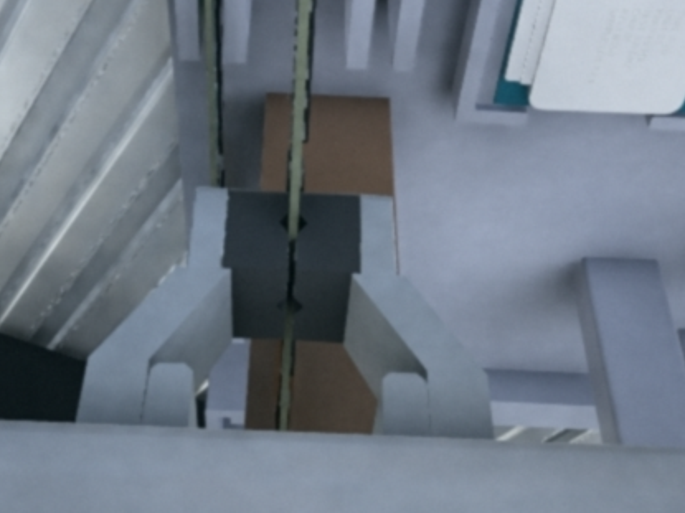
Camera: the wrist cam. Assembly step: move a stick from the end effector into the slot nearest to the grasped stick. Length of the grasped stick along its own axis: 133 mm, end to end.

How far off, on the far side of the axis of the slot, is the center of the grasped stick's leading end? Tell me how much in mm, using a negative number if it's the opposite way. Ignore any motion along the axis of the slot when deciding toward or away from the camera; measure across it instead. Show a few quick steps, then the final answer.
Leading end at (284, 382), slot at (284, 372)
Gap along the axis ≈ 2.3 mm
Pushed straight in, it lands at (284, 388)
Its miss has a component of 15.8 px towards the camera
Scale that way ≈ 4.24 px/mm
Offset = 15.8 / 4.24 = 3.7 mm
=> -3.7

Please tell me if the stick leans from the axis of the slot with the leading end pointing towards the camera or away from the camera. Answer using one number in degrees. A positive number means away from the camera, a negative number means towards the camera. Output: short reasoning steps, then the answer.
Leading end at (284, 382)
50 mm back along its center line: (292, 214)
If it were straight, that would be at (293, 221)
The difference has a component of 6.8 px away from the camera
At about 4.61 px/mm, that's 6.8 / 4.61 = 1.5 mm
Its rear end leans asin(1.5 / 50) = 2° that way, so its leading end points towards the camera
=> -2

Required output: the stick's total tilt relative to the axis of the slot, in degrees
2°
